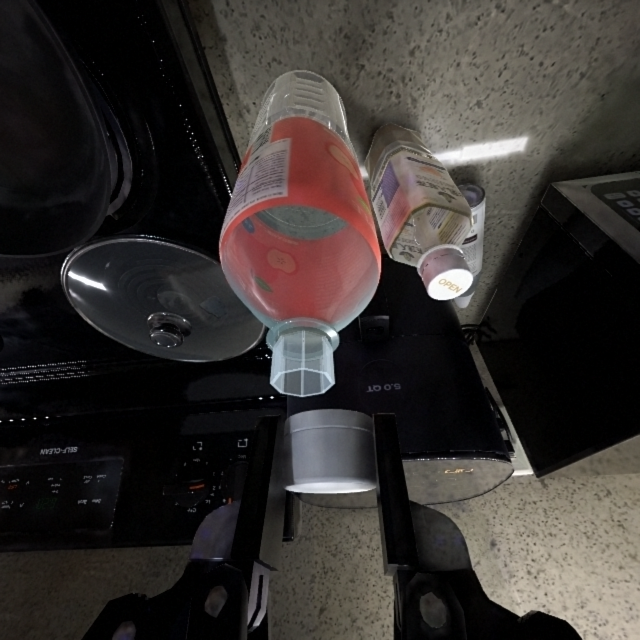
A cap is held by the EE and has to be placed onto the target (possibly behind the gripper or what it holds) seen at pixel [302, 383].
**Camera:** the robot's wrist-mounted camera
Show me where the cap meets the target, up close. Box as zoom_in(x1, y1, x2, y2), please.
zoom_in(190, 280, 430, 520)
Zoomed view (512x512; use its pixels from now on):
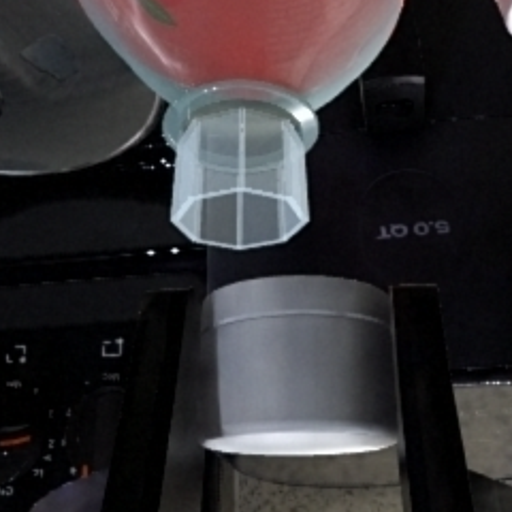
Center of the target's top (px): [240, 221]
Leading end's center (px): [296, 304]
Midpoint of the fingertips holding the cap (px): [294, 311]
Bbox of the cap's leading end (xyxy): [202, 273, 391, 329]
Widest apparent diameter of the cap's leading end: 189 px
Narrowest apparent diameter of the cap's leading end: 56 px
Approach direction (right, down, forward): [-0.03, -0.78, 0.62]
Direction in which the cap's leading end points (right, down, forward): [-0.01, -0.81, 0.59]
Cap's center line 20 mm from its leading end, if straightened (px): [303, 443]
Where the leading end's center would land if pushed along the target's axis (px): [292, 210]

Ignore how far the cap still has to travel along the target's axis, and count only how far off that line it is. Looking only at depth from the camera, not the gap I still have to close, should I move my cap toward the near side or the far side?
Toward the far side.

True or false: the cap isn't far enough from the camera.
True

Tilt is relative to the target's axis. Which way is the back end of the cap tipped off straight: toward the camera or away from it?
The back end is tipped away from the camera.

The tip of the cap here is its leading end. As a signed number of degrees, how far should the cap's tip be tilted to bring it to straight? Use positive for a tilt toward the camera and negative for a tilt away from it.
-2.5°
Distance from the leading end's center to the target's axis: 10 mm
